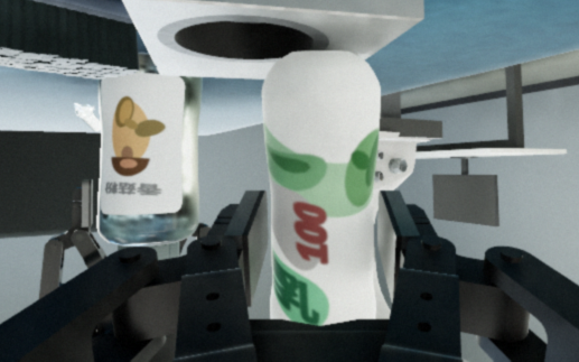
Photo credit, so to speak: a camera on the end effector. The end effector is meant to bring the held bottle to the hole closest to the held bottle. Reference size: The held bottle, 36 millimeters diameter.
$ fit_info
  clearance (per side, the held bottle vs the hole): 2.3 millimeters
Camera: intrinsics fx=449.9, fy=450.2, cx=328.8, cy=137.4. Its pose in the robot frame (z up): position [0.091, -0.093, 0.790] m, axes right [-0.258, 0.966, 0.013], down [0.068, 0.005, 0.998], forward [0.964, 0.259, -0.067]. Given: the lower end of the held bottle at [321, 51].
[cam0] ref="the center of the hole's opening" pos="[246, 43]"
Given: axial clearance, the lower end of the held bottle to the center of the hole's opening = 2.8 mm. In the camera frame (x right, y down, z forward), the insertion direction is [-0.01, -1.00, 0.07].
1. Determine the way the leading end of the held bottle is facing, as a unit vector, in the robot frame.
[-0.29, -0.07, -0.96]
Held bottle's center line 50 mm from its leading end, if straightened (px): [323, 220]
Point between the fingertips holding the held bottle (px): [322, 222]
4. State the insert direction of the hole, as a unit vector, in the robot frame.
[0.00, 0.00, -1.00]
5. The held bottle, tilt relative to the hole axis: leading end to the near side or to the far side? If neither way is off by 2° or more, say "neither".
Near side
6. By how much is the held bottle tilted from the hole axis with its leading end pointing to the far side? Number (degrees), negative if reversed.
-17
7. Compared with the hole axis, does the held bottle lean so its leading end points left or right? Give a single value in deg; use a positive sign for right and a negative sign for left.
-1
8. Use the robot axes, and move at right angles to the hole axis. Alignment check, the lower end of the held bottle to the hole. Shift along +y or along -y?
-y
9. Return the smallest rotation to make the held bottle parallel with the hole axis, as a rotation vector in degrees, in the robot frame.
[4, -17, 0]
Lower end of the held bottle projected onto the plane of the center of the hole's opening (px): [320, 42]
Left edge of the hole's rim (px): [176, 42]
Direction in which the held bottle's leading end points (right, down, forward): [0.00, -0.97, -0.23]
